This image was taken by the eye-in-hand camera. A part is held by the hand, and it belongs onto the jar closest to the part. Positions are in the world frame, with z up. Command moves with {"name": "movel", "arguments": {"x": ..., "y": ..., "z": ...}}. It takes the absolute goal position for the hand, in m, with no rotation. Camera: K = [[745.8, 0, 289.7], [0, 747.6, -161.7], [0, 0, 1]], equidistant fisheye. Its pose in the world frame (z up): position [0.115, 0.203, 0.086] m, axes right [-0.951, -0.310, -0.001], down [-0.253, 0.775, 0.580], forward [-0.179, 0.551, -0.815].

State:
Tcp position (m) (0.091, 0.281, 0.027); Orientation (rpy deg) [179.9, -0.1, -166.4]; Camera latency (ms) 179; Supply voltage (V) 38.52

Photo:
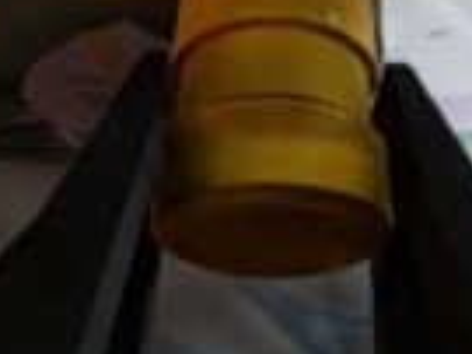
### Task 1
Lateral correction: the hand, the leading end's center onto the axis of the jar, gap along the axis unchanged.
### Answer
{"name": "movel", "arguments": {"x": 0.092, "y": 0.279, "z": 0.027}}
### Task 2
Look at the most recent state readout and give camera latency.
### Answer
179 ms
